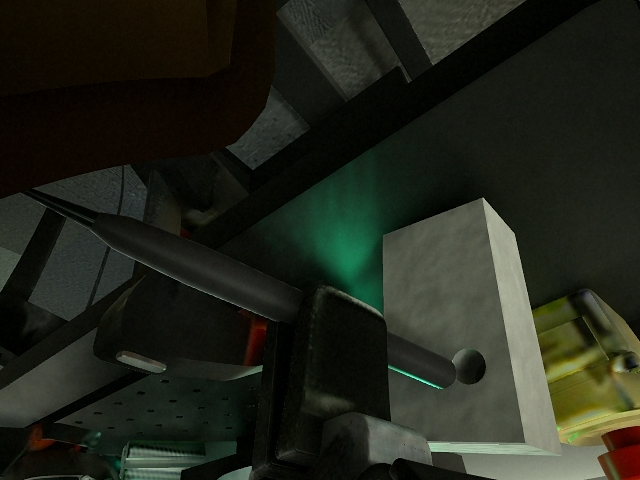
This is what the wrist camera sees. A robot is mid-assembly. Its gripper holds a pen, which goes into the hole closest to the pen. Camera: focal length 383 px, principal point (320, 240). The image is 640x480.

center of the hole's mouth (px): (468, 366)
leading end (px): (447, 375)
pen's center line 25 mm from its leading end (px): (387, 348)
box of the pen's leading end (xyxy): [436, 361, 459, 389]
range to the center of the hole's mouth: 13.3 cm
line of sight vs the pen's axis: 42 degrees
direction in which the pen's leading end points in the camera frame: [0.80, 0.43, 0.40]
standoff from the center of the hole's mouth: 5.1 mm
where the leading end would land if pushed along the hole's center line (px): (455, 378)
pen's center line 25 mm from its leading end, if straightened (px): (402, 354)

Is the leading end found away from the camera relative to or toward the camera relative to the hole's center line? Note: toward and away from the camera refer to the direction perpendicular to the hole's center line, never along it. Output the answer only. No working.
away

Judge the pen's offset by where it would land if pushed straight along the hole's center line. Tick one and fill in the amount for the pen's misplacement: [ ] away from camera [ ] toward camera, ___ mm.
Away from camera, 2.3 mm

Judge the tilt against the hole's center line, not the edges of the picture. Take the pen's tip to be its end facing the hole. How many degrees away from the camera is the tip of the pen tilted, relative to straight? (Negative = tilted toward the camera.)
-13°

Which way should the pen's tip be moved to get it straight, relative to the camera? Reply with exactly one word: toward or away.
away
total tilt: 13 degrees
